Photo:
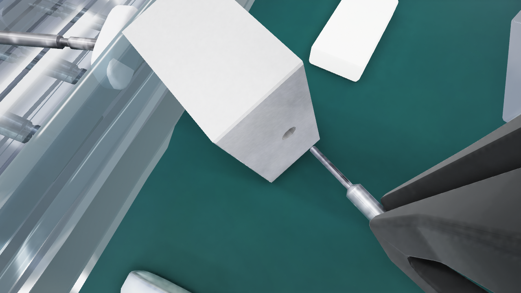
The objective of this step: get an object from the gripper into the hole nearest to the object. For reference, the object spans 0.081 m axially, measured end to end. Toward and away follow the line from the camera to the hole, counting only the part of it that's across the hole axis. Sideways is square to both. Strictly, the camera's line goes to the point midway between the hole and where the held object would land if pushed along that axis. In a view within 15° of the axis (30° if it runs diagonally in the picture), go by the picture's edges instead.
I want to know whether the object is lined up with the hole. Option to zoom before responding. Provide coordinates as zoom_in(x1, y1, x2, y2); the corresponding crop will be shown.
zoom_in(230, 90, 380, 240)
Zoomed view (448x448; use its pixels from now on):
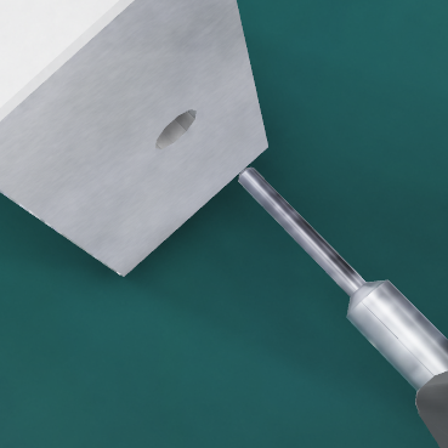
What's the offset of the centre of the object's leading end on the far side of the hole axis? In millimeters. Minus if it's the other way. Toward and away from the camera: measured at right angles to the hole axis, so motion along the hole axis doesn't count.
-1.0
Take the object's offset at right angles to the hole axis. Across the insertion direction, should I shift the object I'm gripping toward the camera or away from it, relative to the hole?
I should shift it away from the camera.
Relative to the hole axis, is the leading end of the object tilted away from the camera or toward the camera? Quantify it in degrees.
away, 0.6 deg
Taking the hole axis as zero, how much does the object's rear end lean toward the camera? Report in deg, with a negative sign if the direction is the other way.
0.6
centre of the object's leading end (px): [243, 171]
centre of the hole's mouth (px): [176, 129]
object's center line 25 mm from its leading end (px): [409, 341]
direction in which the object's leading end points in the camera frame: [-0.62, -0.69, 0.36]
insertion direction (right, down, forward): [-0.63, -0.70, 0.35]
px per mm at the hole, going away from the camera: 2.7
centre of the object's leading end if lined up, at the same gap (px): [230, 186]
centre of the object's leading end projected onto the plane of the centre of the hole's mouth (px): [187, 114]
